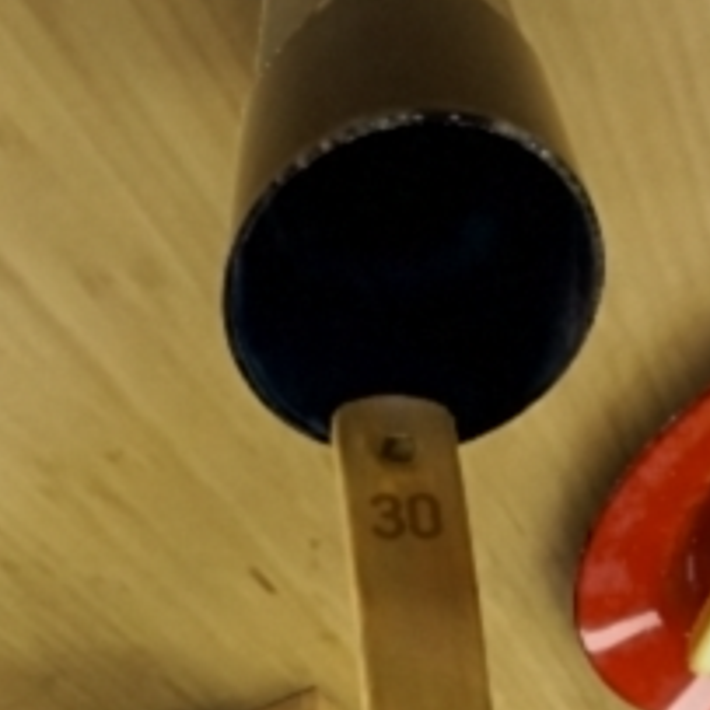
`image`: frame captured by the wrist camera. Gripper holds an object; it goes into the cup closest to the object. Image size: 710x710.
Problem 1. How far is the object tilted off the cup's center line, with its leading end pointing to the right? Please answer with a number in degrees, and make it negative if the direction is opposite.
-1
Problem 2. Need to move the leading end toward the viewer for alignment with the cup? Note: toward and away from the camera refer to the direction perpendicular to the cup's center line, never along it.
yes
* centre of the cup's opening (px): (411, 309)
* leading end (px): (387, 410)
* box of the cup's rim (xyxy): [230, 123, 595, 451]
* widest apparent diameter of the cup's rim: 372 px
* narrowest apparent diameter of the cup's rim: 316 px
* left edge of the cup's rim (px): (234, 338)
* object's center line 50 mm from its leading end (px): (409, 600)
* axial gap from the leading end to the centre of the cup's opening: 17 mm
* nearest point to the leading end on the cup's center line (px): (417, 365)
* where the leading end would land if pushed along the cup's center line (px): (382, 354)
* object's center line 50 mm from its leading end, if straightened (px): (404, 599)
